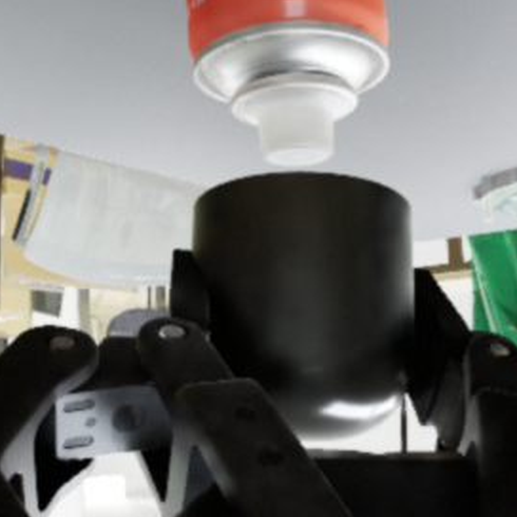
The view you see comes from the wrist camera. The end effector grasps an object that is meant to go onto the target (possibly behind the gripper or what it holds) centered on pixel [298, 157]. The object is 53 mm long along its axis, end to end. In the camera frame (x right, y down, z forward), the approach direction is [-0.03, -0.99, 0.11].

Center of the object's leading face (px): x=302, y=213
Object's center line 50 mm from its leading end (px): x=297, y=426
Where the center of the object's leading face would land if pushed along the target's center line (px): x=298, y=152
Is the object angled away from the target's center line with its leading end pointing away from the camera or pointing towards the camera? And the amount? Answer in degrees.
Away, 8 degrees
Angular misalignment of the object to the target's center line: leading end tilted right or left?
Right
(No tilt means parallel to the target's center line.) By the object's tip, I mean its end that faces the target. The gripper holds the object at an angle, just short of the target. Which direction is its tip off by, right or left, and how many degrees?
Right, 4 degrees
